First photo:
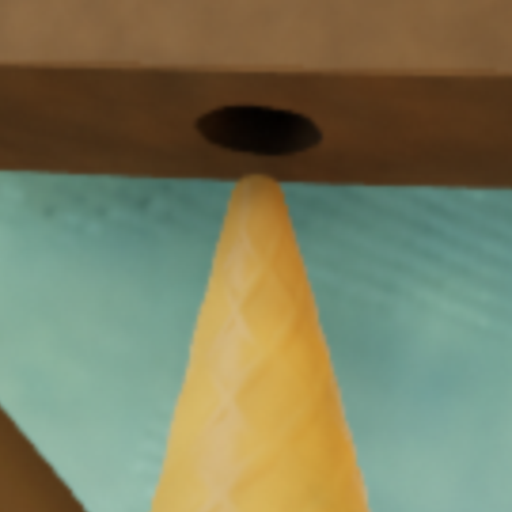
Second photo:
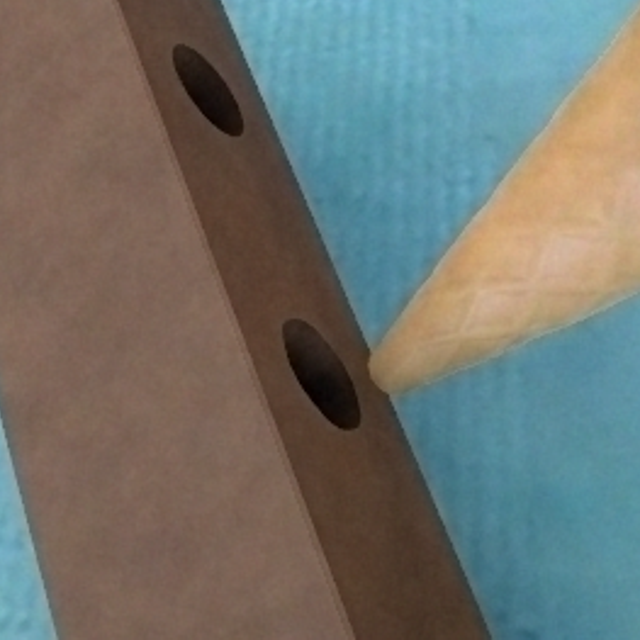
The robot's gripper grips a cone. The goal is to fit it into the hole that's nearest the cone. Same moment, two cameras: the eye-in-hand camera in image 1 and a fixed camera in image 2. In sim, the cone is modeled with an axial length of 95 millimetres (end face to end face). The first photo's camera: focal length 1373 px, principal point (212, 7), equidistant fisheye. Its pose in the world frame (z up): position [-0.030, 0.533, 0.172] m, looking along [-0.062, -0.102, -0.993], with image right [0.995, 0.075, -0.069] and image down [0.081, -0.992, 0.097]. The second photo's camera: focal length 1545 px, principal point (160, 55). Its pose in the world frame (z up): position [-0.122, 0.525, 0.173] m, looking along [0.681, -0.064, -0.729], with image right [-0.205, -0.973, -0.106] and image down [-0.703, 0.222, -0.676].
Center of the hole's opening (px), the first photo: (258, 131)
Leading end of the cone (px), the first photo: (256, 177)
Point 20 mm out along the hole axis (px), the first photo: (242, 304)
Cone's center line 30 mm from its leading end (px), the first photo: (259, 430)
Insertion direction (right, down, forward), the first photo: [0.10, -0.88, 0.46]
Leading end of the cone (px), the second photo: (376, 382)
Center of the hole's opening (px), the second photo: (322, 373)
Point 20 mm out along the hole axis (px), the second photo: (469, 283)
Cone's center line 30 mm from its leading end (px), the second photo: (581, 222)
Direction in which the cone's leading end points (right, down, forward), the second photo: [-0.70, 0.64, 0.31]
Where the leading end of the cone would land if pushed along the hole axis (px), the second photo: (358, 393)
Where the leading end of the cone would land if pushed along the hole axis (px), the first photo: (258, 156)
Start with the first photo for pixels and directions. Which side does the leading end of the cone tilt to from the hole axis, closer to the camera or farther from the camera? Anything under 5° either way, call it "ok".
ok
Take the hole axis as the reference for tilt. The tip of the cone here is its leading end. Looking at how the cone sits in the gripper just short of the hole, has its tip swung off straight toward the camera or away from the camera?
Its tip has swung 2.9° away from the camera.
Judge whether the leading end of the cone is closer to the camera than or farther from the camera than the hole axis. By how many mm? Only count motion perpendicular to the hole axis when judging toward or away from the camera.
Farther, 8 mm
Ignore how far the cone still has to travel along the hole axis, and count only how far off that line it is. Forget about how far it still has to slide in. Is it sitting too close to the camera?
No
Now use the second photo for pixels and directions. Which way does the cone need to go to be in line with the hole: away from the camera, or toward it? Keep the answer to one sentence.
It needs to go toward the camera.
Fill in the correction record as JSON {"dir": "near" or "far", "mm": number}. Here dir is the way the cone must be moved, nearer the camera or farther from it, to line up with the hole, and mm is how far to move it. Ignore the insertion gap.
{"dir": "near", "mm": 7}
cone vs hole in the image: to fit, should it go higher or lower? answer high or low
high
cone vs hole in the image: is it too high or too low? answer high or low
low
